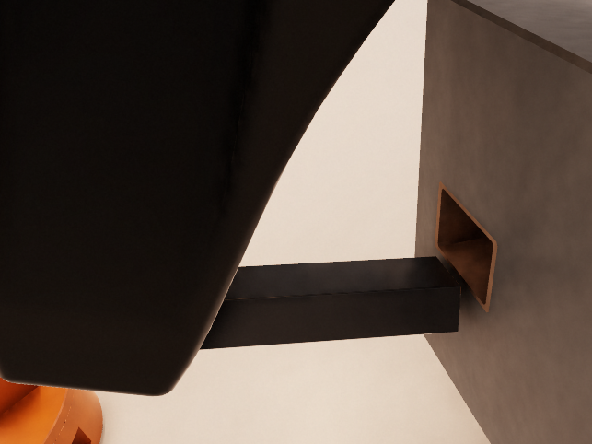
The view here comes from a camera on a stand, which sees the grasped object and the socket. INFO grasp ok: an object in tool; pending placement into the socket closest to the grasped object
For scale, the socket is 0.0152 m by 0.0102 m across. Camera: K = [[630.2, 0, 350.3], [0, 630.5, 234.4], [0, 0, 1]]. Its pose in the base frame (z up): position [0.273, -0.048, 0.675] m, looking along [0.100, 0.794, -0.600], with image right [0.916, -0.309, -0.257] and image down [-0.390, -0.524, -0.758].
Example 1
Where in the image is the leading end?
(447, 292)
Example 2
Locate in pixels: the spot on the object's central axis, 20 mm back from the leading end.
(309, 300)
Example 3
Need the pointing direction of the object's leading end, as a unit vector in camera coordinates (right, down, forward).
[0.99, -0.05, 0.14]
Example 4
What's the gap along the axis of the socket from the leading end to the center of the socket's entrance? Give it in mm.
1.7 mm
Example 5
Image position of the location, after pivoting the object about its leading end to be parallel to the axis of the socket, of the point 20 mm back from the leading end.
(314, 322)
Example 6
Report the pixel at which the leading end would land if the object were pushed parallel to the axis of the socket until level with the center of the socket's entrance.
(458, 290)
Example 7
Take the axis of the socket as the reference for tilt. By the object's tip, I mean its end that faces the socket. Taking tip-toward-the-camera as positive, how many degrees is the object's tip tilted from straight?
6 degrees
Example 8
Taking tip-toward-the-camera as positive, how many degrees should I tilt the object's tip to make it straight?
-6 degrees
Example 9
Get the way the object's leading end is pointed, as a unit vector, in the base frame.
[0.94, -0.17, -0.30]
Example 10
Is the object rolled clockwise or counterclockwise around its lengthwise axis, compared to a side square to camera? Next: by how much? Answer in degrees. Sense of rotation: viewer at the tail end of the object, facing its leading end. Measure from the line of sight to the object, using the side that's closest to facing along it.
24° clockwise
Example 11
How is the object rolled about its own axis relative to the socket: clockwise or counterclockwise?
Counterclockwise
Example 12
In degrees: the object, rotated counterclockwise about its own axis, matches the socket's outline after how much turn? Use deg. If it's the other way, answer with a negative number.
-15
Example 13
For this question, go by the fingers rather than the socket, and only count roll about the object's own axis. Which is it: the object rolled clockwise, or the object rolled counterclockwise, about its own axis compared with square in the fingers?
Counterclockwise
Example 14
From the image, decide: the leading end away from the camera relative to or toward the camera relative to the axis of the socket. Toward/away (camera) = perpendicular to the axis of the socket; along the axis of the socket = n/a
Away
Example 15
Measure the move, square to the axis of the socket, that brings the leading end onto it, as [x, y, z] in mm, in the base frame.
[2.0, 0.0, 7.8]
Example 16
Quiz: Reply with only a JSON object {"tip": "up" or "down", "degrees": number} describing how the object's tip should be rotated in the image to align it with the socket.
{"tip": "up", "degrees": 9}
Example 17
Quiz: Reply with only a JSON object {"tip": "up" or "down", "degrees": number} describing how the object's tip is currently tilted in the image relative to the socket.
{"tip": "down", "degrees": 9}
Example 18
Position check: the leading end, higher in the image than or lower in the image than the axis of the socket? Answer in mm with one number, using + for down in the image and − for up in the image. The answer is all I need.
6.1
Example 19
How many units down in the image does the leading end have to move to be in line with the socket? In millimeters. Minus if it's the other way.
-6.1
